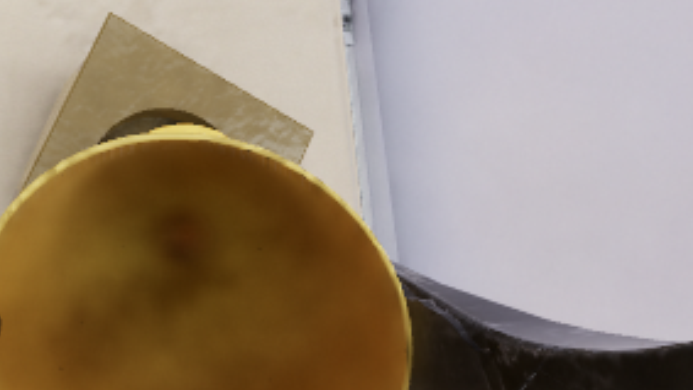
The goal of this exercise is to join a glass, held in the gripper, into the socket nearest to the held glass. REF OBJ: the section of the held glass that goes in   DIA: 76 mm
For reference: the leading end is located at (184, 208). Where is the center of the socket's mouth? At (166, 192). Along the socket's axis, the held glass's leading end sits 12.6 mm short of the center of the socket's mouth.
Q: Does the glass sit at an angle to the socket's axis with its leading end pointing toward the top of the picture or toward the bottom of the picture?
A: Up

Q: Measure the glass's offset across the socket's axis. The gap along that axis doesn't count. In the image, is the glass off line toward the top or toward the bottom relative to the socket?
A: Toward the bottom

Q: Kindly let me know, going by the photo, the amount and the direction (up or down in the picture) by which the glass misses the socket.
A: Down, 8 mm

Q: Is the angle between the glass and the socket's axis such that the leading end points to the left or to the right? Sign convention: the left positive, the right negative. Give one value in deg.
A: -11

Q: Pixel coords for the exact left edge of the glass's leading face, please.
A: (102, 205)

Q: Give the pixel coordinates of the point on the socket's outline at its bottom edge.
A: (166, 274)

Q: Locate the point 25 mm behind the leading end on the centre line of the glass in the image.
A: (185, 218)

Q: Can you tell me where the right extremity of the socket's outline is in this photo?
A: (245, 193)

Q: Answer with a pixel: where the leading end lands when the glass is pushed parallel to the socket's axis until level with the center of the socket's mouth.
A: (178, 208)
